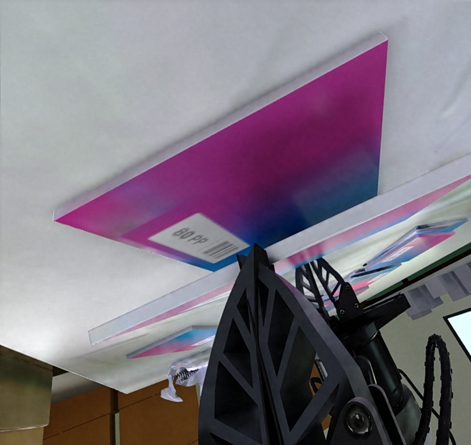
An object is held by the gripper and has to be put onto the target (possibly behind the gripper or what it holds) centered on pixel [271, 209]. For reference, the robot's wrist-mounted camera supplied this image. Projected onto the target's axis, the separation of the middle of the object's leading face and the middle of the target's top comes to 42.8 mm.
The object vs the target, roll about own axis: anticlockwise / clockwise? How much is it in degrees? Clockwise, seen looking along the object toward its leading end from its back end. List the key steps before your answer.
Across its leading end, its midline runs from x=194, y=299 to x=422, y=196
Matched to the target, that would run from x=188, y=301 to x=419, y=198
So it's rolled about 5° anticlockwise
Final answer: Anticlockwise, 5°
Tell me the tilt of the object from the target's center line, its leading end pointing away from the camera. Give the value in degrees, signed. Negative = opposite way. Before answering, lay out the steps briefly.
If it were straight, the object would be seen about 70° from end-on
It's seen about 85° from end-on
Its back end leans 85 - 70 = 15° further from the camera, so its leading end points nearer to the camera
Final answer: -15
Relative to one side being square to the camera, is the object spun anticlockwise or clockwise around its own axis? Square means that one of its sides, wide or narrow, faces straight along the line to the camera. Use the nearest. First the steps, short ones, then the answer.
Across its leading end, its midline runs from x=194, y=299 to x=422, y=196
Square to the camera, that would run from x=178, y=303 to x=412, y=203
So it's rolled about 13° anticlockwise
Final answer: Anticlockwise
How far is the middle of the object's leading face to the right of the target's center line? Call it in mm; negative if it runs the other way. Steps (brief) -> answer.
Leading end at x=298, y=252, target at x=271, y=209
Gap along the axis ≈ 42.8 mm
Pushed straight on, it lands at x=279, y=208
Its miss has a component of 7.8 px to the right
Scale that way ≈ 1.19 px/mm
Offset = 7.8 / 1.19 = 6.6 mm
Final answer: 6.6
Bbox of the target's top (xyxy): [51, 38, 389, 276]
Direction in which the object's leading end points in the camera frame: [-0.39, -0.90, 0.20]
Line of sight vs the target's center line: 59°
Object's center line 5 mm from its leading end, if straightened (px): x=300, y=258
